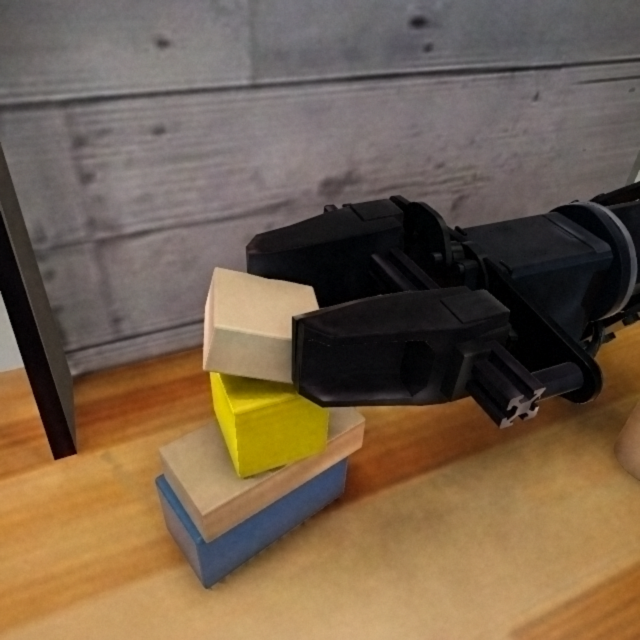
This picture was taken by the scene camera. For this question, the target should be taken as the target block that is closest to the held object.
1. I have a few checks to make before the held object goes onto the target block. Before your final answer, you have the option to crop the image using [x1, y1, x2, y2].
[160, 260, 390, 490]
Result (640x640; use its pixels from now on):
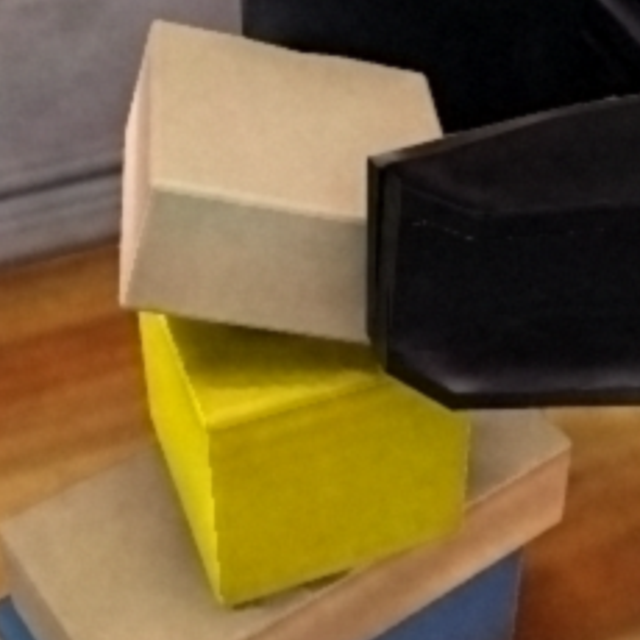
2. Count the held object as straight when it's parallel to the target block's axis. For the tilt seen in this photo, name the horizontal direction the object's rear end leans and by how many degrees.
Right, 16°
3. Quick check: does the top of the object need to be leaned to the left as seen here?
Yes.
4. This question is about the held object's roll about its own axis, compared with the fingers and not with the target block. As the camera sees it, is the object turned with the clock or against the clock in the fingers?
with
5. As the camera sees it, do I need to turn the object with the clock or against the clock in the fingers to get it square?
against
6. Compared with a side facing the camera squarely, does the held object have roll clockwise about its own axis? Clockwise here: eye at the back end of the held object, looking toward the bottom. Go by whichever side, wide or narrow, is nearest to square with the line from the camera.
no
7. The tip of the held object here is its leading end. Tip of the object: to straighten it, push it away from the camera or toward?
Away
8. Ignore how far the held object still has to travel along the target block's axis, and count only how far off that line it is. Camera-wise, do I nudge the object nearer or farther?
nearer
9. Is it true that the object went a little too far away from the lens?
Yes
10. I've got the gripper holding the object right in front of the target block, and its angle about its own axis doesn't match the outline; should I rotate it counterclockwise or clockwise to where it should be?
Rotate it 15° counterclockwise.
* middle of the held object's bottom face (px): [268, 239]
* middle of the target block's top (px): [295, 285]
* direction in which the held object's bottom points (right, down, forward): [-0.30, 0.82, 0.49]
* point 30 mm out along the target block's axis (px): [288, 35]
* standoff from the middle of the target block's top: 5 mm
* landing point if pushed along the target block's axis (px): [269, 280]
